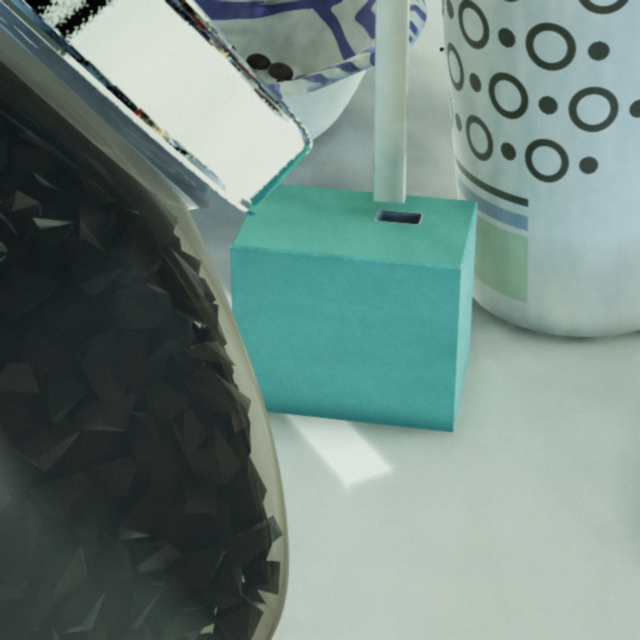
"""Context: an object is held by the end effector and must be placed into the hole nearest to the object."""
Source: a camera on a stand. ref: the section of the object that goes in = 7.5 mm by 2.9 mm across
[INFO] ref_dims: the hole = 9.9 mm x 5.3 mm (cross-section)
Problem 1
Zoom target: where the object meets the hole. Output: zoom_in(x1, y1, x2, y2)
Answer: zoom_in(310, 100, 480, 270)
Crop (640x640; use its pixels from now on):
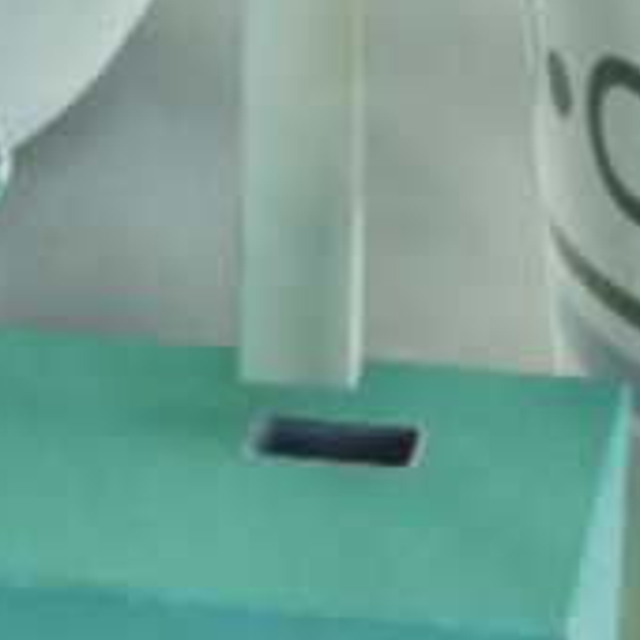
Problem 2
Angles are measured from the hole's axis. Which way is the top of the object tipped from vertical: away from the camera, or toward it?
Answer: away
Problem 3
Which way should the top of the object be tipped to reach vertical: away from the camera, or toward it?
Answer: toward
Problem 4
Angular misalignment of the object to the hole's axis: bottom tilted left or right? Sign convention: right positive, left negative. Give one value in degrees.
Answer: -0.2
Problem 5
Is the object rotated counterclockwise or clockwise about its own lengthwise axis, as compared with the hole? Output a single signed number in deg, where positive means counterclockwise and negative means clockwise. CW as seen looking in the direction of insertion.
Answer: 0.6
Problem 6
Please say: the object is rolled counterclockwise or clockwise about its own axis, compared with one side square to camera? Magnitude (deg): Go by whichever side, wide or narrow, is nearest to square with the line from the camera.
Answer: 7.8° clockwise
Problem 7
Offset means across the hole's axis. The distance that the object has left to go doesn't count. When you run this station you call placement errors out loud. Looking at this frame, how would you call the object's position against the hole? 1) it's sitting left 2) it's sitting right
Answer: 1
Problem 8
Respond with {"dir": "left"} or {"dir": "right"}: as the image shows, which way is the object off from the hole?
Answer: {"dir": "left"}
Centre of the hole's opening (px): (335, 440)
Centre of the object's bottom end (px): (298, 375)
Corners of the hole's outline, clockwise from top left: (263, 413), (420, 427), (408, 468), (248, 453)
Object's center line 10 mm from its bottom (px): (301, 224)
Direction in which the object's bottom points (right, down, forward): [0.00, 0.89, 0.46]
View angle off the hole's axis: 61.8°
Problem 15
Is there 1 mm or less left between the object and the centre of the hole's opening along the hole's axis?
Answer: No
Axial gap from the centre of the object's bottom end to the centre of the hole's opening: 0.40 cm
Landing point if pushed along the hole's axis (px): (296, 434)
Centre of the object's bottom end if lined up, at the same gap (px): (336, 382)
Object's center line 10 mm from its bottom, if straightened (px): (301, 229)
